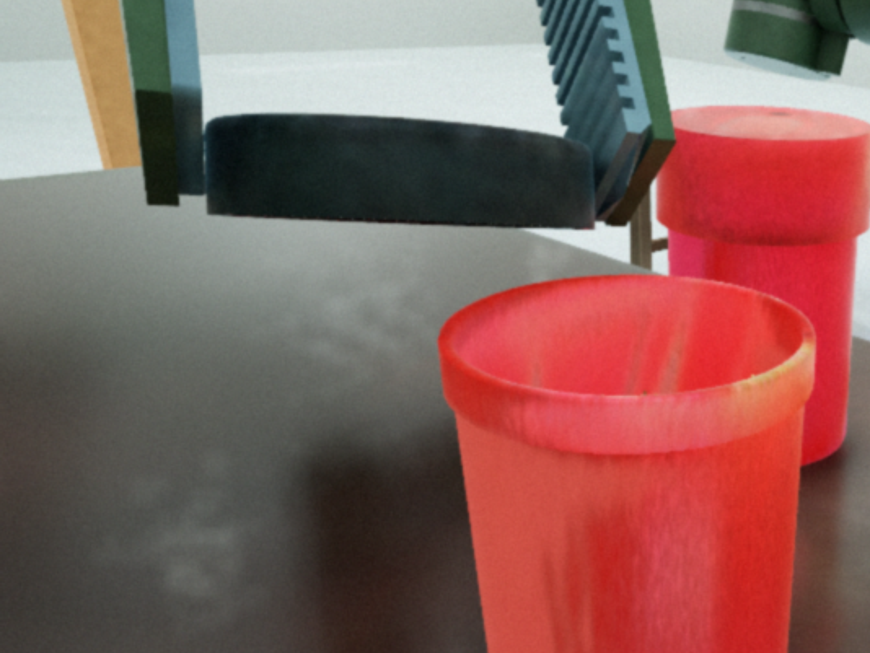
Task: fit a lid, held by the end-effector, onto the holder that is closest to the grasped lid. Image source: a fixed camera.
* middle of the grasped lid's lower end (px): (413, 222)
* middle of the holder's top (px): (633, 326)
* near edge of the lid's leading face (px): (397, 219)
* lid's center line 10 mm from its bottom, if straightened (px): (405, 153)
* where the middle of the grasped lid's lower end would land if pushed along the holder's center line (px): (420, 277)

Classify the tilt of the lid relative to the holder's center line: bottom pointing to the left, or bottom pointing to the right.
left

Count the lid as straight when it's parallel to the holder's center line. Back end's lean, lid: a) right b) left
a

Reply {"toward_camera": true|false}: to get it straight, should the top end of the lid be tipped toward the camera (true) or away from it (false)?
{"toward_camera": true}

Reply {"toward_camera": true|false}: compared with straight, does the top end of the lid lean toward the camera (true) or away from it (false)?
{"toward_camera": false}

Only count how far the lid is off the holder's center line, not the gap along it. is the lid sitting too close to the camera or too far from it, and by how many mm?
too far from the camera, 26.1 mm
